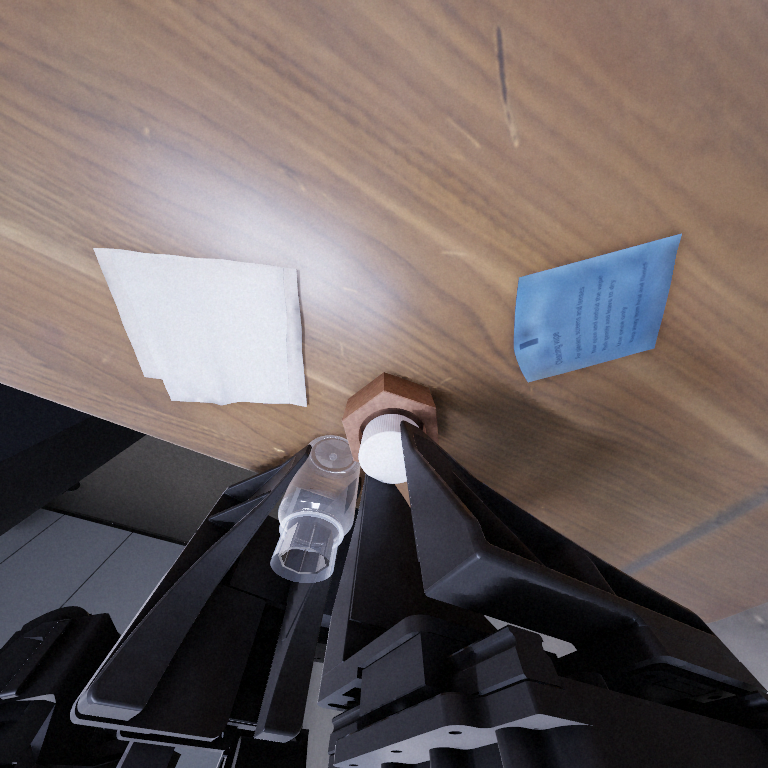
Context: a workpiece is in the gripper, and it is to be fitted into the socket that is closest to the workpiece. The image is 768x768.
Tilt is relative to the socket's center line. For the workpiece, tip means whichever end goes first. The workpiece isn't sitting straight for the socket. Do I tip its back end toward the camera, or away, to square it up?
Away

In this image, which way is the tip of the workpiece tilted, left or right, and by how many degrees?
Right, 3 degrees

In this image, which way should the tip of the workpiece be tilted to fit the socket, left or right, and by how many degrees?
Left, 3 degrees

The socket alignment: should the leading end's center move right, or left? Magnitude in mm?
0 mm

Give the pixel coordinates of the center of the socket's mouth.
(392, 436)

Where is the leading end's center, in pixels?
(392, 439)

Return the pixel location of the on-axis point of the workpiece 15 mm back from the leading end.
(391, 456)

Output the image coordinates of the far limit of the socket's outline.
(393, 461)

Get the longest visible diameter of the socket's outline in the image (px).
68 px

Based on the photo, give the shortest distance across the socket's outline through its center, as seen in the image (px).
54 px

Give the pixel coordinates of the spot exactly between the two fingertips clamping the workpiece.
(393, 447)

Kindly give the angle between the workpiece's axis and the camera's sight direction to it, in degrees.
38°

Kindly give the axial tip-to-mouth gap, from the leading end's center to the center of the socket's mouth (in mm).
3 mm

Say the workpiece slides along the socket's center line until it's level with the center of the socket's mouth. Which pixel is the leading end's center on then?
(392, 436)
